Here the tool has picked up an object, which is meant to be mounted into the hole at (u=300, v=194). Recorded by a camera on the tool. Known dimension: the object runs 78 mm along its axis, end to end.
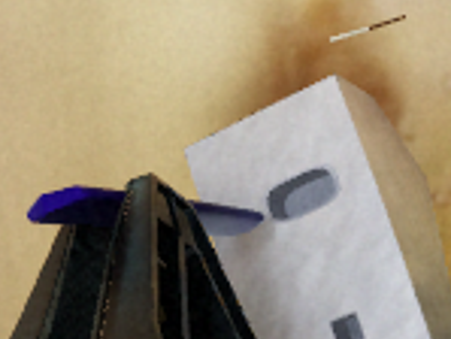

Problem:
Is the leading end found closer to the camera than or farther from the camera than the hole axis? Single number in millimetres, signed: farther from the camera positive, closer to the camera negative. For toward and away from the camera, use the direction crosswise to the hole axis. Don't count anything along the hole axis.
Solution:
+8.2

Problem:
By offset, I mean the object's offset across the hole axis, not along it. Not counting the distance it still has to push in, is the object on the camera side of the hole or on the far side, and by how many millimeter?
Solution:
On the far side, 8.2 mm.

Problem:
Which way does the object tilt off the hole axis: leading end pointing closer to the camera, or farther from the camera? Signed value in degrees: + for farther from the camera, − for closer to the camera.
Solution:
+4

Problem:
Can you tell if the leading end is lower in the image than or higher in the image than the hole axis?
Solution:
Lower

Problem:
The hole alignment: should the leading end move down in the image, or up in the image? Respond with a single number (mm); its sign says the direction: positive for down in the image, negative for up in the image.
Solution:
-9.1
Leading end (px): (248, 224)
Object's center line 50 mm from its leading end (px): (139, 212)
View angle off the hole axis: 23°
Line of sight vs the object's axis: 22°
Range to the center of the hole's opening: 20.6 cm
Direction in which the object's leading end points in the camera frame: [0.49, 0.05, 0.87]
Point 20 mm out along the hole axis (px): (263, 184)
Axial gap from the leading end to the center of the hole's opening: 6.1 mm
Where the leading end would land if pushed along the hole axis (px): (259, 226)
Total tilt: 4°
